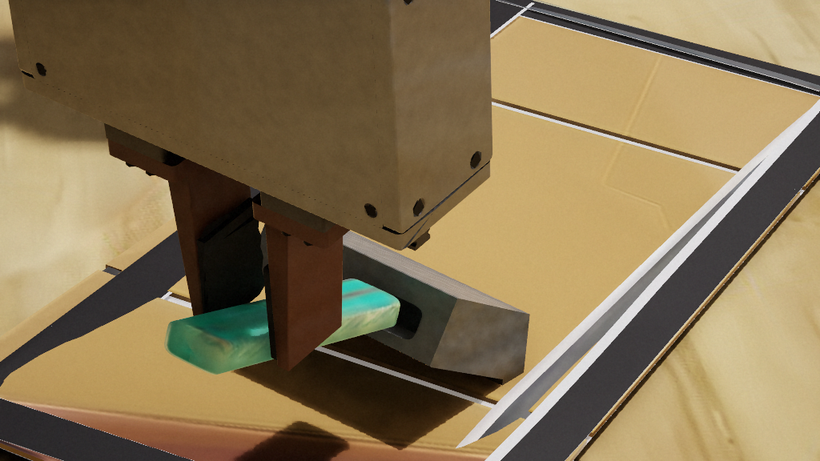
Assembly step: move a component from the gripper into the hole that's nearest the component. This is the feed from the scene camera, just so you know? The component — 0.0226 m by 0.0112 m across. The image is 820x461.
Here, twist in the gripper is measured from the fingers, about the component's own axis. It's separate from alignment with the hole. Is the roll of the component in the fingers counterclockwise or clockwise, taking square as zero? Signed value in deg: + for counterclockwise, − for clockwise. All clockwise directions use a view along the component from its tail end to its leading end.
-1

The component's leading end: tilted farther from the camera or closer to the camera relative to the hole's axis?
closer

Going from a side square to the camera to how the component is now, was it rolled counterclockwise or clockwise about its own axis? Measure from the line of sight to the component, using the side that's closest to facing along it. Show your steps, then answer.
Across its leading end, its midline runs from (370, 316) to (377, 286)
Square to the camera, that would run from (377, 317) to (369, 286)
So it's rolled about 34° clockwise
=> clockwise

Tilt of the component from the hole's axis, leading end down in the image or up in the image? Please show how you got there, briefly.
Leading end at (373, 301)
50 mm back along its center line: (283, 324)
If it were straight, that would be at (296, 285)
The difference has a component of 40.9 px down in the image
At about 3.19 px/mm, that's 40.9 / 3.19 = 12.8 mm
Its tail end leans asin(12.8 / 50) = 15° that way, so its leading end points up in the image
=> up

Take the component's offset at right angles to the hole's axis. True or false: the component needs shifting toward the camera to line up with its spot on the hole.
True

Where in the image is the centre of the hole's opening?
(390, 313)

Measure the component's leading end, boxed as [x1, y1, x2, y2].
[344, 275, 403, 328]

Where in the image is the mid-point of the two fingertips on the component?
(268, 323)

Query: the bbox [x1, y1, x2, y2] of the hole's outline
[358, 287, 422, 339]

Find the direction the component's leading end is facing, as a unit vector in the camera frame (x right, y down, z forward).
[0.55, -0.12, 0.82]

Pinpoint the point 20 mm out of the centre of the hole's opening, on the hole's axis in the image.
(360, 307)

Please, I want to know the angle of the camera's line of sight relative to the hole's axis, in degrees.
30°

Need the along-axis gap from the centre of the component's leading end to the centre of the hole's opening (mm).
9.2 mm

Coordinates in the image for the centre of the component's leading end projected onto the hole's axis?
(376, 310)

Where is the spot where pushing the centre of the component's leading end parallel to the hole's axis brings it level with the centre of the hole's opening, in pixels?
(387, 304)

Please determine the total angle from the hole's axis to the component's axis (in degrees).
15°
